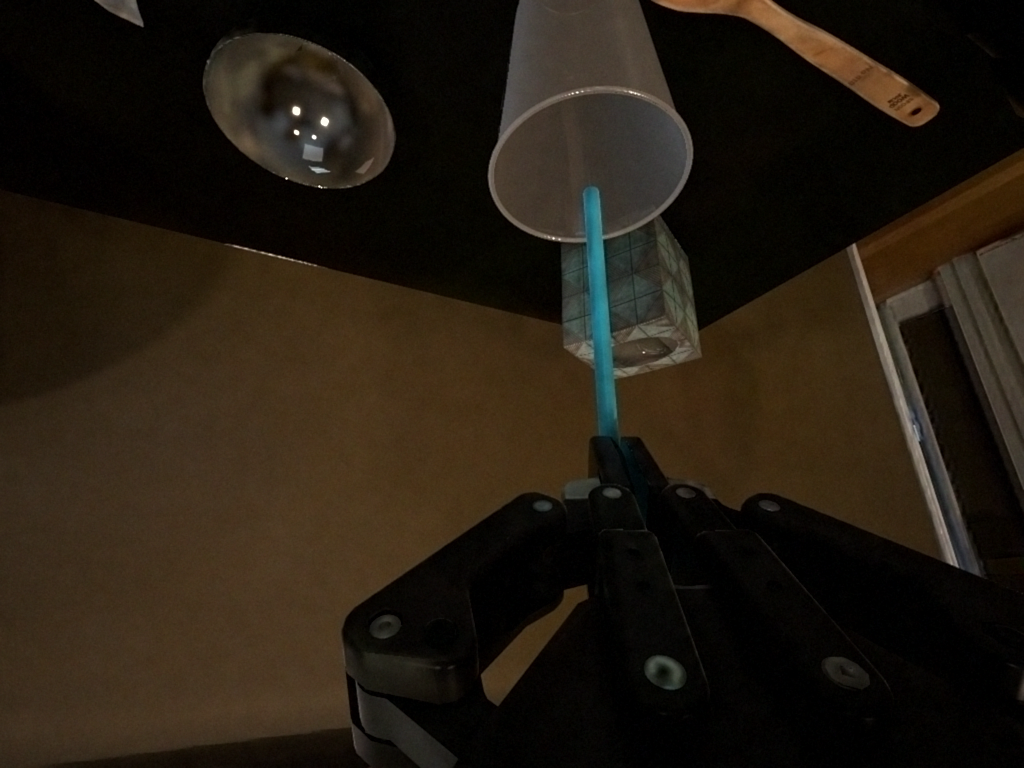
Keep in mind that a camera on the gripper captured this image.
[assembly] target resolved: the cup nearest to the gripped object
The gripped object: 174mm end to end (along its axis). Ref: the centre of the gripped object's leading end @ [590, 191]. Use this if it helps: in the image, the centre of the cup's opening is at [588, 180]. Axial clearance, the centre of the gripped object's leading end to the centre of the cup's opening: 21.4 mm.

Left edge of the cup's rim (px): [495, 194]
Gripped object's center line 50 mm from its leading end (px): [597, 286]
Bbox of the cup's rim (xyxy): [493, 93, 687, 240]
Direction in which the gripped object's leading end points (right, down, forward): [0.00, -0.93, 0.38]
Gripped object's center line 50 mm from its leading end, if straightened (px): [598, 287]
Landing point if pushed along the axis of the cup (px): [588, 154]
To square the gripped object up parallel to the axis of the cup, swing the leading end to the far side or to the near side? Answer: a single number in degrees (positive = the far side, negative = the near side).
0
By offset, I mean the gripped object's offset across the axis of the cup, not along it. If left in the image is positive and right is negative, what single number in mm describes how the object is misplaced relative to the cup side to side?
-0.9 mm
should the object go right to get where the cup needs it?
no
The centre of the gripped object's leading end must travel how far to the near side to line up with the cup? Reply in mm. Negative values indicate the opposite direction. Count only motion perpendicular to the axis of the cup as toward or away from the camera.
-15.9
